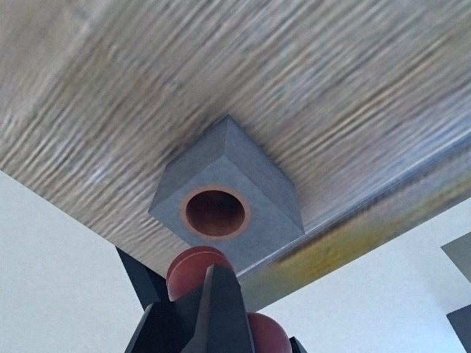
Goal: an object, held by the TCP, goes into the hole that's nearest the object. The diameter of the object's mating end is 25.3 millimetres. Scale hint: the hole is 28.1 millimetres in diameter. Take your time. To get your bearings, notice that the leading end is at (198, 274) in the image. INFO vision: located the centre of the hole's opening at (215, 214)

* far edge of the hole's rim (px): (211, 236)
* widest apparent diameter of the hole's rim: 59 px
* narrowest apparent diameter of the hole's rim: 46 px
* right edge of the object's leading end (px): (228, 273)
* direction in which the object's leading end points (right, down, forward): [-0.33, -0.25, 0.91]
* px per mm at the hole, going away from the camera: 1.6
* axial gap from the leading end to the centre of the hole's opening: 35.8 mm
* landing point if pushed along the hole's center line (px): (207, 215)

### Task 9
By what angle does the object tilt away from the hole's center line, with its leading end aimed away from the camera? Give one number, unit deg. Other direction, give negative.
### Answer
20.5

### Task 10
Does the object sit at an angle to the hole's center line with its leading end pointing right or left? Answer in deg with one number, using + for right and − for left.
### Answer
-18.2

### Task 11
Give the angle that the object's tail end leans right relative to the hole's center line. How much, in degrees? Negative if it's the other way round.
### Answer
18.2
